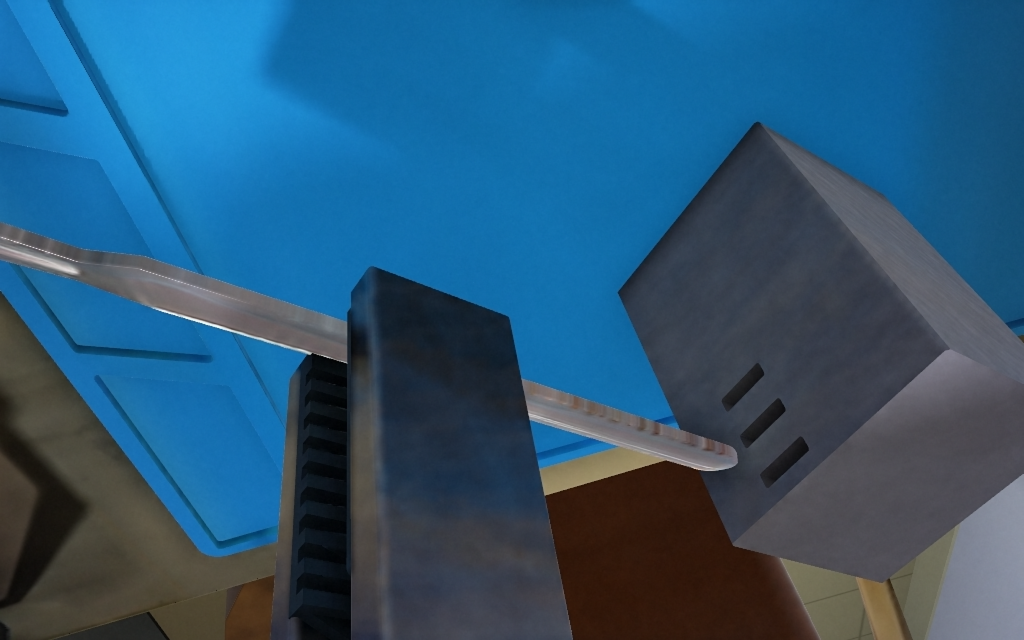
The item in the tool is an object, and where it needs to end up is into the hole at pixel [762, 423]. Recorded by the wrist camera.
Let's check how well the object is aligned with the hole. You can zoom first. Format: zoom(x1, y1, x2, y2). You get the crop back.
zoom(590, 320, 830, 560)
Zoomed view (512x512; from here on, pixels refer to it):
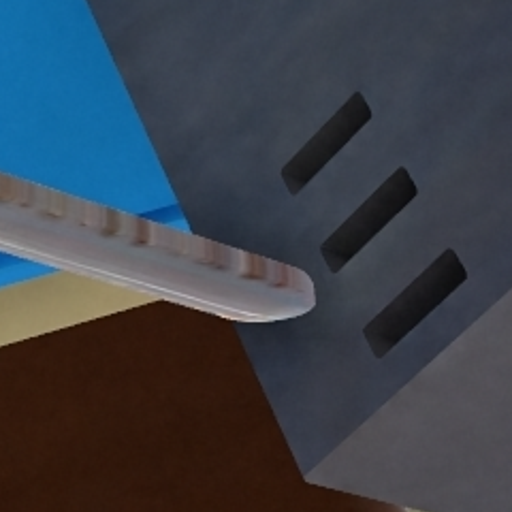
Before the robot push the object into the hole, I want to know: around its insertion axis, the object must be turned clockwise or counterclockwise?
Counterclockwise
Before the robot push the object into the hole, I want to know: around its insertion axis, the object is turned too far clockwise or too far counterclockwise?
Too far clockwise
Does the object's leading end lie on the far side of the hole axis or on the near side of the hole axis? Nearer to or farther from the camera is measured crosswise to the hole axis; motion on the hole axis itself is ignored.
far side
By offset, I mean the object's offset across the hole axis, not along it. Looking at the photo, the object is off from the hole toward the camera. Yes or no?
No
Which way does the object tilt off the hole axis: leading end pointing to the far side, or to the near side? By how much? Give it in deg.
far side, 1°
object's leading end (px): (297, 306)
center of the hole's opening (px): (367, 220)
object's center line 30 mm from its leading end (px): (36, 225)
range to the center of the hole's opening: 17.4 cm
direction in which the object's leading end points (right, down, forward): [0.82, 0.30, 0.48]
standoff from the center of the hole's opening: 3.0 mm
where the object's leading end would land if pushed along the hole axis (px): (320, 313)
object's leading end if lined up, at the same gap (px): (344, 212)
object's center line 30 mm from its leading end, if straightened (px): (34, 224)
